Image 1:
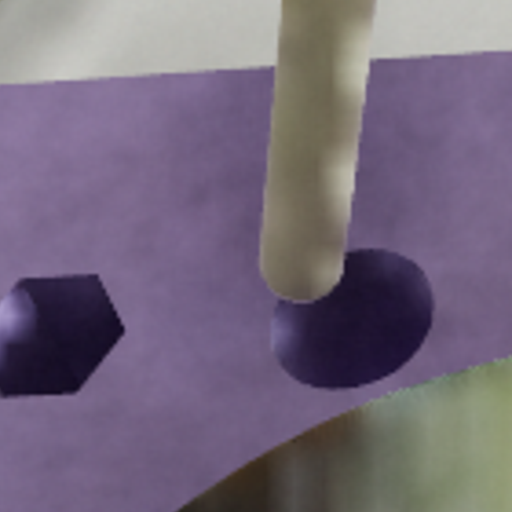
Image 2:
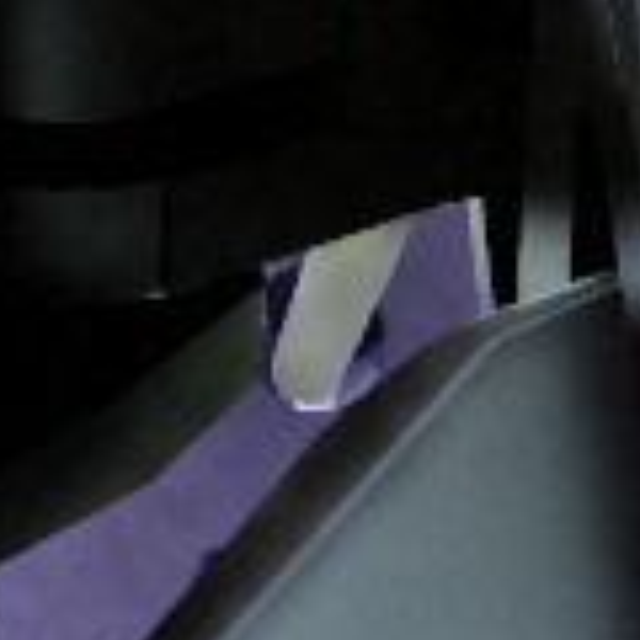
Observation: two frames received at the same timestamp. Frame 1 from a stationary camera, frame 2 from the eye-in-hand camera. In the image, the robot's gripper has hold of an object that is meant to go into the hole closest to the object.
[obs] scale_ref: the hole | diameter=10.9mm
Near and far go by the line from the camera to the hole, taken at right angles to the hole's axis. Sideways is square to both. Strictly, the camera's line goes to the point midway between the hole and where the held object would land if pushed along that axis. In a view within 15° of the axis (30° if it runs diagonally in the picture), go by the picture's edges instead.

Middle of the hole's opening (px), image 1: (352, 318)
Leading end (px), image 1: (299, 274)
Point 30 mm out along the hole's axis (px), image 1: (214, 40)
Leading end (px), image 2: (305, 372)
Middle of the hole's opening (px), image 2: (315, 337)
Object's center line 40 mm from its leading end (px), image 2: (350, 259)
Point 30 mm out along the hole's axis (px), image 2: (295, 397)
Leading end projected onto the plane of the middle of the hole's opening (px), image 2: (308, 362)
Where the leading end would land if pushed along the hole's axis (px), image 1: (322, 320)

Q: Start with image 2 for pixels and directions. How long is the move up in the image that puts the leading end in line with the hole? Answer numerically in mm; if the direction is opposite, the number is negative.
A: +1.9

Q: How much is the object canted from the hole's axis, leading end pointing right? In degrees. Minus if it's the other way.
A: -7

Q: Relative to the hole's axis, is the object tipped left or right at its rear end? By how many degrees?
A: Right, 7°

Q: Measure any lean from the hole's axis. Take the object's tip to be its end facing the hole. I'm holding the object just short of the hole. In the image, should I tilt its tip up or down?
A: Up

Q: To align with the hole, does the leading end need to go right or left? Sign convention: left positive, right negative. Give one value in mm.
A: -0.6
